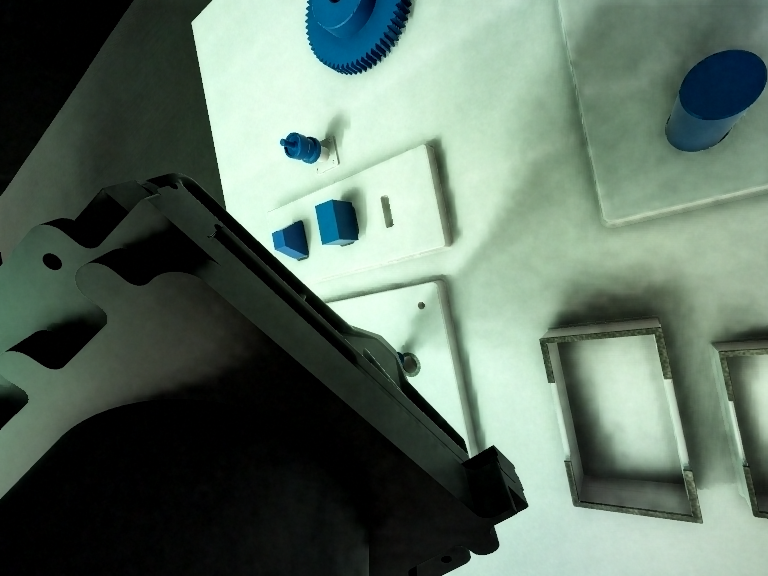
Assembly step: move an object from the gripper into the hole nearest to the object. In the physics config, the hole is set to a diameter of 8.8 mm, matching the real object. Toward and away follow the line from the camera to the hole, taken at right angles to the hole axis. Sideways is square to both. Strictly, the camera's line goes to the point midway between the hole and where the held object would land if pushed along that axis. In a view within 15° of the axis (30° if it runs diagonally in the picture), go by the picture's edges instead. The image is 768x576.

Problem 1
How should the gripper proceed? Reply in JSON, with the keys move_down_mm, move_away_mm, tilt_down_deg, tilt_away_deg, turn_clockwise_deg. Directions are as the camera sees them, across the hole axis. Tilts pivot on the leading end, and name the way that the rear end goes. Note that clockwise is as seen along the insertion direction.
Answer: {"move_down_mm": 5.1, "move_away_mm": -2.5, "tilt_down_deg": 10, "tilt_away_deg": 12, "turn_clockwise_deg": 0}
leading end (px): [396, 359]
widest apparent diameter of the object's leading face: 16 px
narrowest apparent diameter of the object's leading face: 15 px
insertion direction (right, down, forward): [0.54, -0.09, 0.84]
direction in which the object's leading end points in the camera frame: [0.44, 0.17, 0.88]
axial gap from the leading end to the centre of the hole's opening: 4.4 mm
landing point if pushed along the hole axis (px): [401, 357]
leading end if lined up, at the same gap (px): [405, 367]
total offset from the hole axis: 5.7 mm
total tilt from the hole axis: 16°
